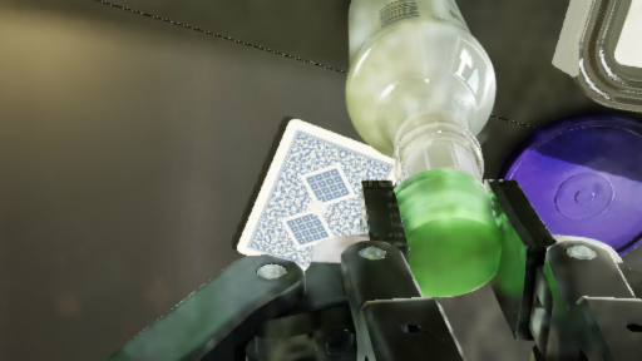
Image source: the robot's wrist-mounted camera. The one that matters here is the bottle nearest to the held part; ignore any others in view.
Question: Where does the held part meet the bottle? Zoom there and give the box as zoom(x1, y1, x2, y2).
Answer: zoom(340, 110, 510, 280)
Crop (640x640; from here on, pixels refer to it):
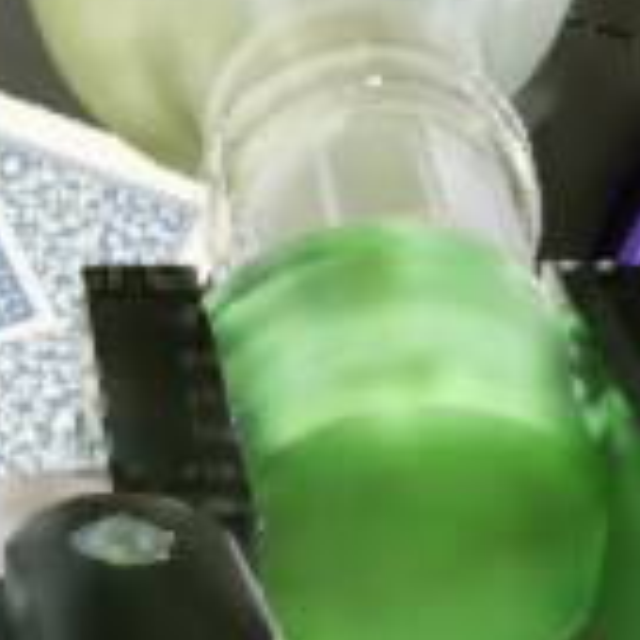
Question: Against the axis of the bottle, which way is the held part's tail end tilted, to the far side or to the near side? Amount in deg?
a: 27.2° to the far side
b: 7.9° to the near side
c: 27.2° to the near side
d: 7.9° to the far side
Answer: d
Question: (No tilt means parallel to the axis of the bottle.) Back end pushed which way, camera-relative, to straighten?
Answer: Toward the camera.
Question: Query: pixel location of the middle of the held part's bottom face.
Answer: (365, 373)
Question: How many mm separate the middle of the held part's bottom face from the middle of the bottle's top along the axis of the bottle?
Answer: 9.4 mm
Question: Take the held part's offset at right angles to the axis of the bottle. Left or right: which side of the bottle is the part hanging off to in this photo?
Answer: left
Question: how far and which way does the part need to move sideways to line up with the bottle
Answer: 2.7 mm right
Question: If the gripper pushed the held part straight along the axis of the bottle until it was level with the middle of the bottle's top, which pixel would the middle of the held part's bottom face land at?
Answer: (348, 298)
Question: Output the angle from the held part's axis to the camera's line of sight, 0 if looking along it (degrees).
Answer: 41.2°
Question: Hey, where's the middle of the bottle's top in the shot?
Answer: (398, 336)
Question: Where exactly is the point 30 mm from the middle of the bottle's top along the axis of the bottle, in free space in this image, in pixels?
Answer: (465, 610)
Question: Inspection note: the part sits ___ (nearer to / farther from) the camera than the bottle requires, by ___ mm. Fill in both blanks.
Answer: Nearer to, 3.8 mm
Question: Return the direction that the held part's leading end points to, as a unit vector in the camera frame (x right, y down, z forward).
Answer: [0.00, -0.61, 0.79]
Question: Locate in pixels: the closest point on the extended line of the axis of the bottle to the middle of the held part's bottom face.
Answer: (417, 413)
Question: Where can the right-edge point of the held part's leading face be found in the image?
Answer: (561, 331)
